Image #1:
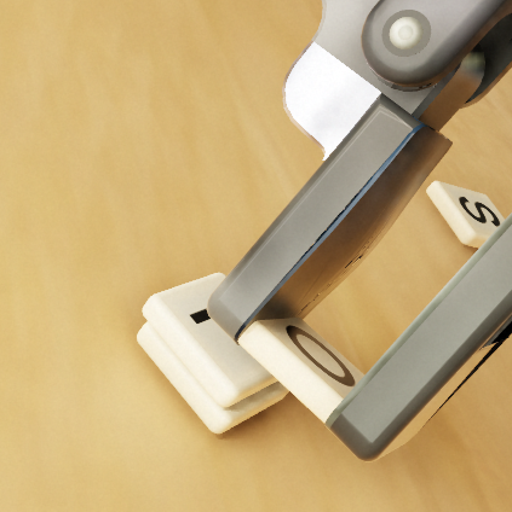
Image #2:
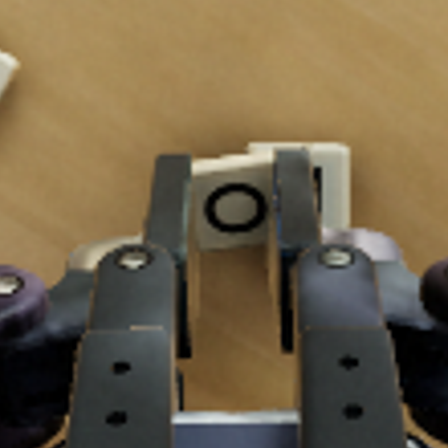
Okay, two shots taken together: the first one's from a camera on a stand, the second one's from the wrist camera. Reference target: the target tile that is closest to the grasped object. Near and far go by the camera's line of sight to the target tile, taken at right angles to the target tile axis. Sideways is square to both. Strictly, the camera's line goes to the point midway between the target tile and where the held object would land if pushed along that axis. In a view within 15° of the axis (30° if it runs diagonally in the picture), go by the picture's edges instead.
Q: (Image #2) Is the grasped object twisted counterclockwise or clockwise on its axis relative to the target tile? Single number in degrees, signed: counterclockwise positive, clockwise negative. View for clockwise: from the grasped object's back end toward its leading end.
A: 7
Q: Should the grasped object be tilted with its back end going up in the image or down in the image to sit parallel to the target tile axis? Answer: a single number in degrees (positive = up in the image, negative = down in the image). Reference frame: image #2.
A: 16
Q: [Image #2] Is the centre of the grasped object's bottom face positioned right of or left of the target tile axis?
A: Left
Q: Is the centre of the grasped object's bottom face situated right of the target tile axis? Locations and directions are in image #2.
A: No
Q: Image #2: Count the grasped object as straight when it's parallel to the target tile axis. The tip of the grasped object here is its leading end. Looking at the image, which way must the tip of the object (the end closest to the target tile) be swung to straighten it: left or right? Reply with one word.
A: right
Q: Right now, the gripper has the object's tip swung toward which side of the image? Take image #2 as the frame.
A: Left
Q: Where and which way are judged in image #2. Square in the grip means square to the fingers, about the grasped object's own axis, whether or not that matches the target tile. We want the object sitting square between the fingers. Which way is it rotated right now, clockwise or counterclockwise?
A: Right now it's rotated counterclockwise, by 8°.
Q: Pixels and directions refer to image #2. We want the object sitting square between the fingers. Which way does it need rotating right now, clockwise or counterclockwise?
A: It needs rotating clockwise, by 8°.
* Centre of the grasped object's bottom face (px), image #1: (301, 377)
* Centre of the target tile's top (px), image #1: (229, 326)
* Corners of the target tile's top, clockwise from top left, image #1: (148, 292), (223, 267), (306, 359), (236, 395)
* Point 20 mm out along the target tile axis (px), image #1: (307, 232)
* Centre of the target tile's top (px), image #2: (300, 194)
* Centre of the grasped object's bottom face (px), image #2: (235, 198)
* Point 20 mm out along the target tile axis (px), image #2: (298, 219)
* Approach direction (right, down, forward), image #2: [0.11, -0.26, 0.96]
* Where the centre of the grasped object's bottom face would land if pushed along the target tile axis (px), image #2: (237, 193)
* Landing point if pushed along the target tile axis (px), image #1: (286, 393)
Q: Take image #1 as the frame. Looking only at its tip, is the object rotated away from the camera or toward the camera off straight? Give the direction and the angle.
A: Toward the camera, 17°
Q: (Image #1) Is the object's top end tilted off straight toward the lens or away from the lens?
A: Away from the lens, 17 degrees.
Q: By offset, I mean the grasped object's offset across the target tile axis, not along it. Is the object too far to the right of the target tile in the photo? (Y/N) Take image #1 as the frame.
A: Y
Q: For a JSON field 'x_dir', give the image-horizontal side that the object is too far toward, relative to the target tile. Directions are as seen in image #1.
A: right
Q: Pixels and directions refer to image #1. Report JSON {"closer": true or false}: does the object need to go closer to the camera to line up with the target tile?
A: {"closer": false}
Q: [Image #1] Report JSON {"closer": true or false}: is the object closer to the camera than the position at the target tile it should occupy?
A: {"closer": true}
